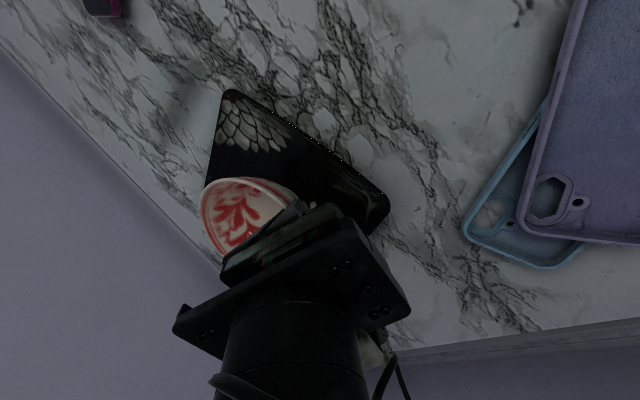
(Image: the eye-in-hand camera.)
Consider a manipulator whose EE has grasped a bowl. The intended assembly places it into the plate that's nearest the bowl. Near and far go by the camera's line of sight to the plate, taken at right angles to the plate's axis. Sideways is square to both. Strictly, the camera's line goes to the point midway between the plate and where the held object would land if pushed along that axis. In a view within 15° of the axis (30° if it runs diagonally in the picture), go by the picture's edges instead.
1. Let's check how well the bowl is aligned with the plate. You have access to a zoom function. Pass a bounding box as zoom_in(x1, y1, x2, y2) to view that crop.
zoom_in(90, 0, 470, 380)
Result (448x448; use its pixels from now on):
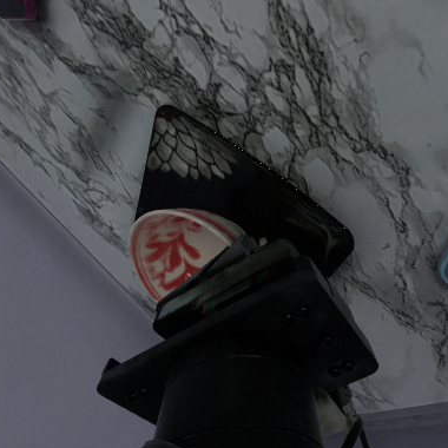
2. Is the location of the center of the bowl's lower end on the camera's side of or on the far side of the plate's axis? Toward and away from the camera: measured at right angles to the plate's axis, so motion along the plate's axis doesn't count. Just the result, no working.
camera's side
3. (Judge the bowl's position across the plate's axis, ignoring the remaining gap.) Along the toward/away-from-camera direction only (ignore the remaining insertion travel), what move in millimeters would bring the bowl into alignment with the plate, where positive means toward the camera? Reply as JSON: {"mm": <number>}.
{"mm": -18}
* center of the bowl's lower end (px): (227, 242)
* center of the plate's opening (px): (218, 247)
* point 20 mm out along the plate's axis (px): (206, 258)
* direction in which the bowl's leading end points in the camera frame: [0.39, -0.50, 0.78]
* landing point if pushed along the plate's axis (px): (229, 240)
